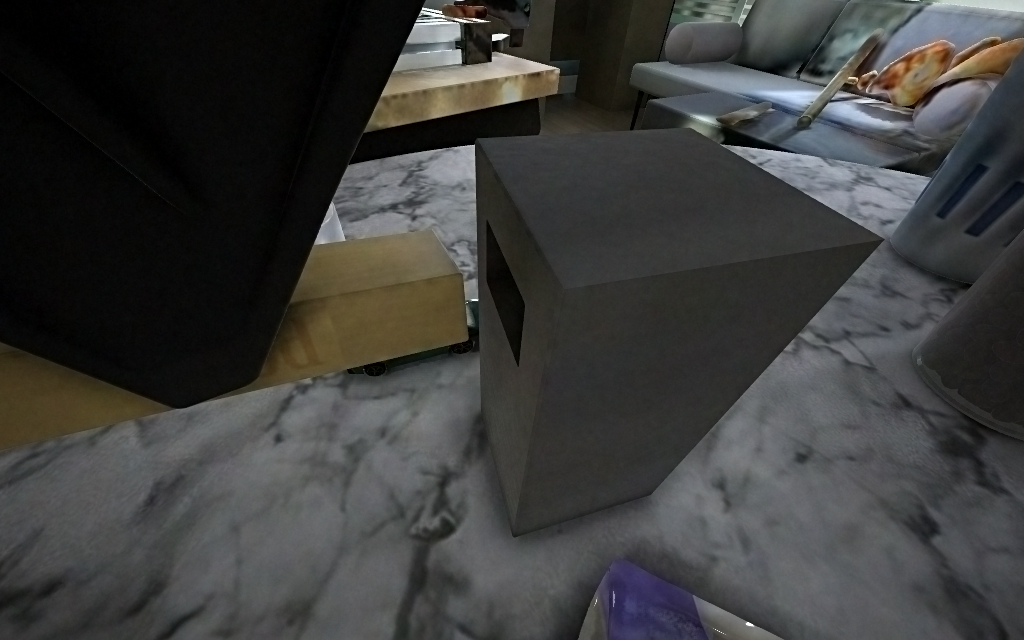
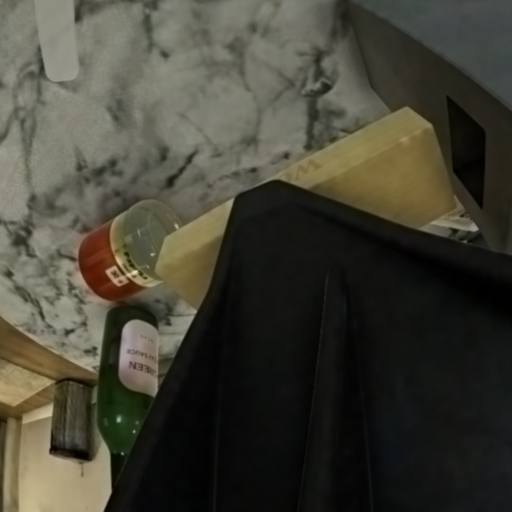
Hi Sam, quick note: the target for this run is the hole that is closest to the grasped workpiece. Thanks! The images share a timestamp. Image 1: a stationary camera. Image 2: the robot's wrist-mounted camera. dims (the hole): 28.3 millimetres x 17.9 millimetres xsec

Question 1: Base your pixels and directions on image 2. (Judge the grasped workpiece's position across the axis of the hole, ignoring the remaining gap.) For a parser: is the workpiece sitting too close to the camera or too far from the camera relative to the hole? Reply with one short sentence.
It is too close to the camera.

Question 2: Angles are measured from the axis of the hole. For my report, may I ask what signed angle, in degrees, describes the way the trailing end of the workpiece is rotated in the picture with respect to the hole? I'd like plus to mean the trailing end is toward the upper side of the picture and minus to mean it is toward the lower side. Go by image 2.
-5°

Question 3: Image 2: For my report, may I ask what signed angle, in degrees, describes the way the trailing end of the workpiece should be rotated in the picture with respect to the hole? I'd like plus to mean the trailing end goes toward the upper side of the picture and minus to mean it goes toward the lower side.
+5°

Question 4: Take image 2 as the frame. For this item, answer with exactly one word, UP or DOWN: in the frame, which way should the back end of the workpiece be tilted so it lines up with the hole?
UP

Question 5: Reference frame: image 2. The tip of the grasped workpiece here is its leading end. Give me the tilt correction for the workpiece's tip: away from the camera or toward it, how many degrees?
Away from the camera, 3°

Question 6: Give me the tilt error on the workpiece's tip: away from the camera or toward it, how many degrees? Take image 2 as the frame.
Toward the camera, 3°

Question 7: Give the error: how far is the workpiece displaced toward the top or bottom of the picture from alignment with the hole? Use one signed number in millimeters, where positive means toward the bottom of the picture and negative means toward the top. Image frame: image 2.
-2.6 mm

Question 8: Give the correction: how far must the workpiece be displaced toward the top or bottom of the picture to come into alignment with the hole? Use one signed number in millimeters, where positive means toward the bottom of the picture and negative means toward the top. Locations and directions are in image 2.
+2.6 mm
